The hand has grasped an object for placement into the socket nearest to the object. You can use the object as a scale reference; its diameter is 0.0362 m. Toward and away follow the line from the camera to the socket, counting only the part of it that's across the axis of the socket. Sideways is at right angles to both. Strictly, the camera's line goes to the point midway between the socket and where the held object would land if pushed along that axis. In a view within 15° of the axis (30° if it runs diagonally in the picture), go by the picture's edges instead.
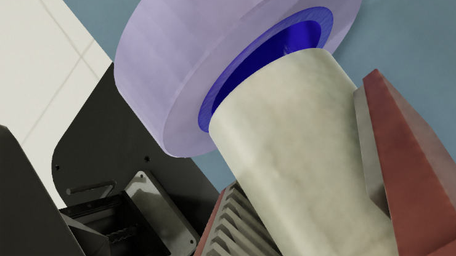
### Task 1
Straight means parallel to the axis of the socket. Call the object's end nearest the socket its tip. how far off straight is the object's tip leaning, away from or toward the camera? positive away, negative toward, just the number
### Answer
+4°
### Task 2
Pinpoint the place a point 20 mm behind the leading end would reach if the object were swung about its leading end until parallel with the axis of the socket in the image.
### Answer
(323,156)
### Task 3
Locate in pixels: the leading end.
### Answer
(270,97)
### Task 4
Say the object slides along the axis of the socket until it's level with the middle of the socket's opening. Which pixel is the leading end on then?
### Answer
(253,77)
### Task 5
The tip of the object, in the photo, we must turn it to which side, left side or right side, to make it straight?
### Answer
left
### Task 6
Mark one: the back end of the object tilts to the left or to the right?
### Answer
left
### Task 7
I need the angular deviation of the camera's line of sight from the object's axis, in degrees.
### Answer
69°
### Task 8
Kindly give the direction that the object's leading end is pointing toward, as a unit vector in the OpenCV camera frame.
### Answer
[-0.50, -0.79, 0.36]
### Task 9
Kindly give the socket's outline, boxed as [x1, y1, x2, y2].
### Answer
[211, 20, 321, 122]
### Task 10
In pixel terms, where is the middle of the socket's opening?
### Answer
(267,75)
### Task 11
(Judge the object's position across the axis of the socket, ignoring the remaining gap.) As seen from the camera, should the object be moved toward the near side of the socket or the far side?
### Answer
far
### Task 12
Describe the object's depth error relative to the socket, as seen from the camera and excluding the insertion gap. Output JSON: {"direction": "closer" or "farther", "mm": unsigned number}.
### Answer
{"direction": "closer", "mm": 6}
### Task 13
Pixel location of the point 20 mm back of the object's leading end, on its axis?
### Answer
(315,161)
